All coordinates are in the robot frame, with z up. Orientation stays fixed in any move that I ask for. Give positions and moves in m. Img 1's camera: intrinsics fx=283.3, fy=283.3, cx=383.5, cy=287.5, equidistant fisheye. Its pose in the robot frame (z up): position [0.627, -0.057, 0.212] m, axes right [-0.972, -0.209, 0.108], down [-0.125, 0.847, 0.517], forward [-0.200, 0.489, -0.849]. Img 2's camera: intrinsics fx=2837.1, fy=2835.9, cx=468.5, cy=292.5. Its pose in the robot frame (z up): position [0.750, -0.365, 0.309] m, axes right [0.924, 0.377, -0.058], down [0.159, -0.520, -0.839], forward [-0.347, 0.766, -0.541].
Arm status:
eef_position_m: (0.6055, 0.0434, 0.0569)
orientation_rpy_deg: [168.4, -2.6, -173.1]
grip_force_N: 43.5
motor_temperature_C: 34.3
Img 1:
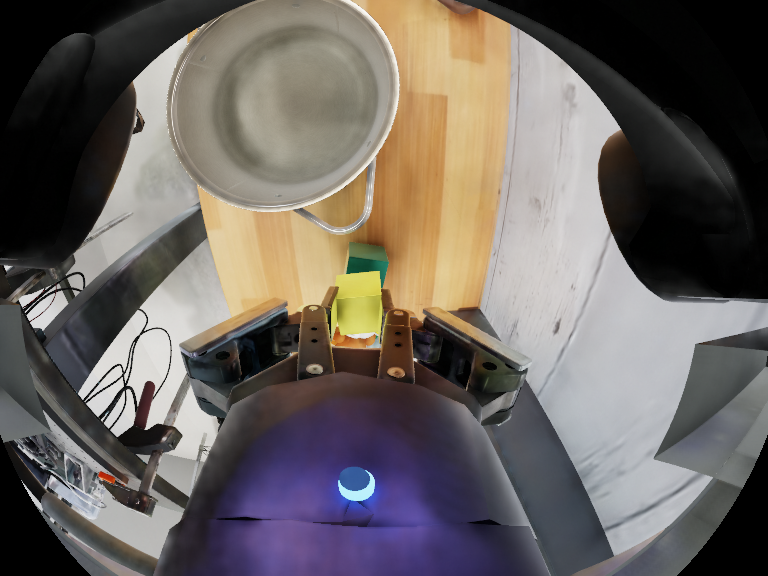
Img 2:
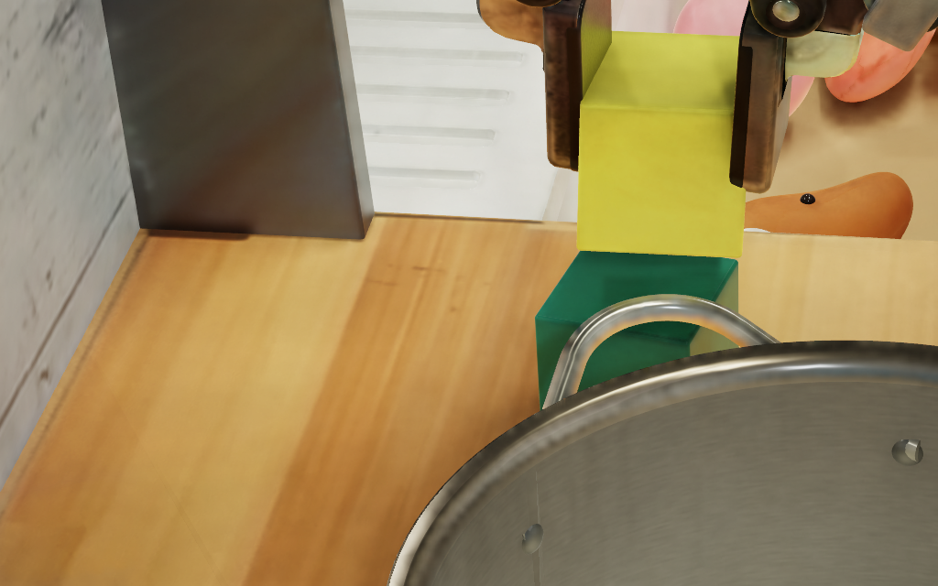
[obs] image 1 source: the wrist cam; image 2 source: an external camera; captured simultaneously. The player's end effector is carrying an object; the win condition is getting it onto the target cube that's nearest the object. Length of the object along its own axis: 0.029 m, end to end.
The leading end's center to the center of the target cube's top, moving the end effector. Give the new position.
(0.6018, 0.0400, 0.0428)
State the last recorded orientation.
[168.4, -2.6, -173.1]
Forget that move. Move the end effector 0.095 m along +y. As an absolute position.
(0.6055, 0.1384, 0.0569)
